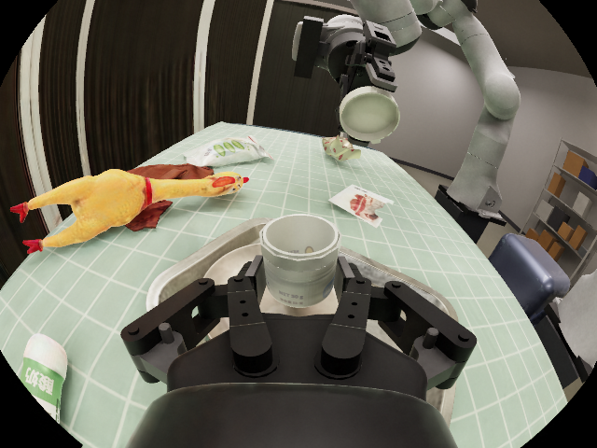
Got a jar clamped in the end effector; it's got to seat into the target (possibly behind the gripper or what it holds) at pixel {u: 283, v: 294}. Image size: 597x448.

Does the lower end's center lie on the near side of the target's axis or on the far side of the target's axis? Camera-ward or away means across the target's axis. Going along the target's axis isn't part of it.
Near side
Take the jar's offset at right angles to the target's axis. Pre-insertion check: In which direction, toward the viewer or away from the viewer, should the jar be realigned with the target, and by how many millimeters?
Away from the viewer, 6 mm
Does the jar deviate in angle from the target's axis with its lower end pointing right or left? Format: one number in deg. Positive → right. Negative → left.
10
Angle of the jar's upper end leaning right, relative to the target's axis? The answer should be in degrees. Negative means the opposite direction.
-10
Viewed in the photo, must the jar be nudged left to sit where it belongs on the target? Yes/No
Yes
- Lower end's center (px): (299,284)
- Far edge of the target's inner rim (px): (296,246)
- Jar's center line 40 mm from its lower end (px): (300,240)
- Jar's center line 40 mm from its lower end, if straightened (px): (311,241)
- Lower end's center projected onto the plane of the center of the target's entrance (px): (294,302)
